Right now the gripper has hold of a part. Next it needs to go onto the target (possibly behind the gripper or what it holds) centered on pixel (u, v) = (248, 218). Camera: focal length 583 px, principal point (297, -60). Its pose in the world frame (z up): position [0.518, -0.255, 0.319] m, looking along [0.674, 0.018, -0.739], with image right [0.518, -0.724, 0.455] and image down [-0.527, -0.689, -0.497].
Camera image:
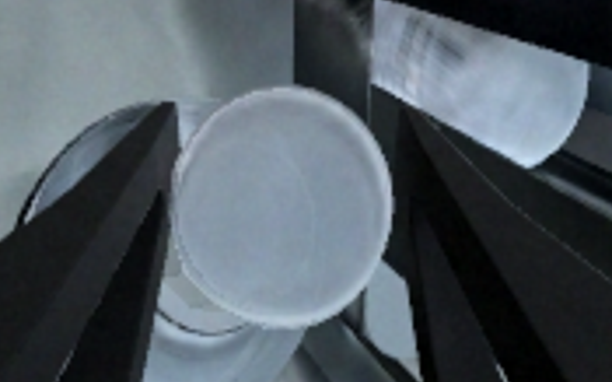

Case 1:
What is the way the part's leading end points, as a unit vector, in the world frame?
[0.29, -0.30, -0.91]
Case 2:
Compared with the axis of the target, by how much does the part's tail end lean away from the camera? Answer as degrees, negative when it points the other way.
-24.5
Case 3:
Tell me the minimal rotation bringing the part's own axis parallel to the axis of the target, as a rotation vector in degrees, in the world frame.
[18, 17, 0]
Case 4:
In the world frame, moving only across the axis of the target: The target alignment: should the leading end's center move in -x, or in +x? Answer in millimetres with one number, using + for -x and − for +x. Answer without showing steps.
-0.4
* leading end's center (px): (284, 204)
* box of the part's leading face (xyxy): [179, 101, 388, 329]
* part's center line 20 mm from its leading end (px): (287, 191)
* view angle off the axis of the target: 24.2°
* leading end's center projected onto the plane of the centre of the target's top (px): (246, 219)
